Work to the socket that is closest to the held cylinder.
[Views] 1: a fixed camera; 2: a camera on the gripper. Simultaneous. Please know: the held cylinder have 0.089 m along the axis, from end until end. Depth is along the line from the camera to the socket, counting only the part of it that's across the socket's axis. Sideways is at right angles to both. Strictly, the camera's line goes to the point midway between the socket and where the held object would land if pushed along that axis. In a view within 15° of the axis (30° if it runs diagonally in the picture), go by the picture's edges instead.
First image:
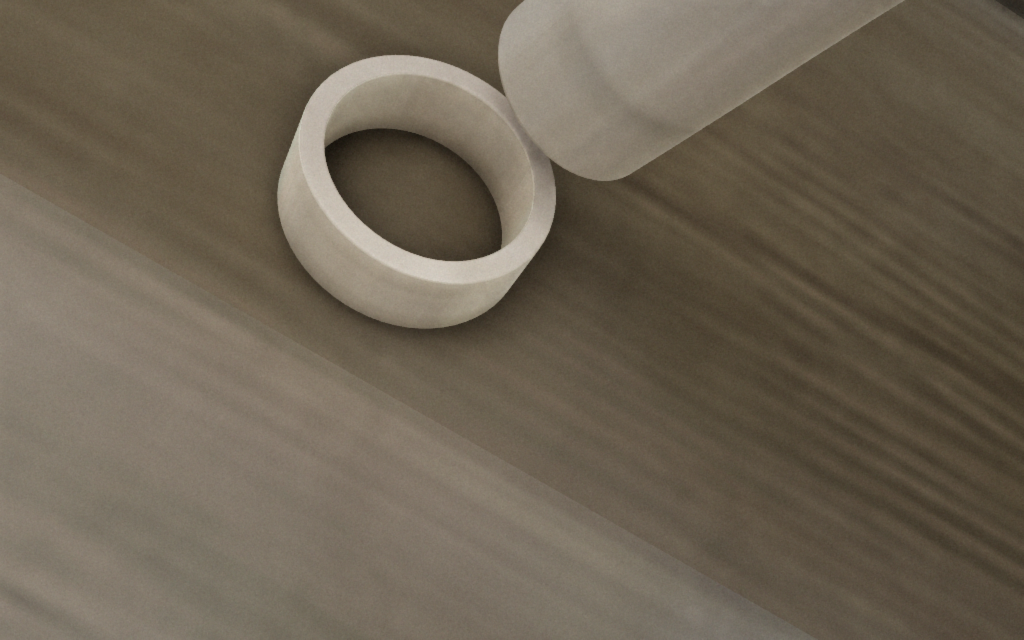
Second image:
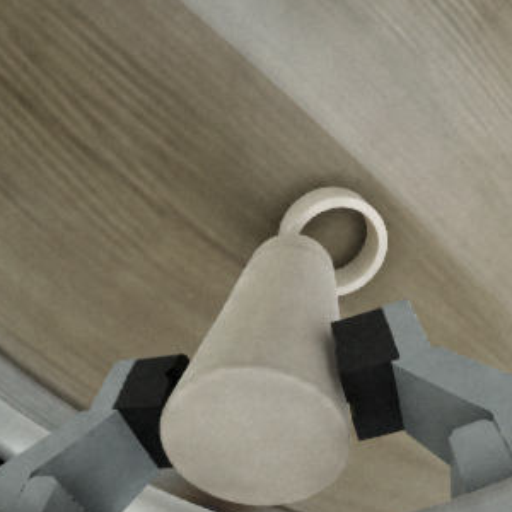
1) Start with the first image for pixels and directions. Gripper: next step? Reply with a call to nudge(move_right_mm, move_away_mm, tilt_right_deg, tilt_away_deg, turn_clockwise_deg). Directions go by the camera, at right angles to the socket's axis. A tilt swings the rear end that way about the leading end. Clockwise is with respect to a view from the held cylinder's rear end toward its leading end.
nudge(-12.2, -15.5, -16, -1, 0)
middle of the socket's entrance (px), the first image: (432, 163)
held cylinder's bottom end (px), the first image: (574, 90)
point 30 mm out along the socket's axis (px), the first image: (507, 29)
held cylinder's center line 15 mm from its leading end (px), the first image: (643, 40)
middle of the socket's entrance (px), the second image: (337, 249)
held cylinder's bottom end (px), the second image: (290, 275)
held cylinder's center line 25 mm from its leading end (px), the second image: (285, 301)
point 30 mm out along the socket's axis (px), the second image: (361, 287)
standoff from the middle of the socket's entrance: 13.1 mm
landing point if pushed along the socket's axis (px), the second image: (285, 259)
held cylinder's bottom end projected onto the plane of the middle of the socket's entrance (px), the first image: (540, 142)
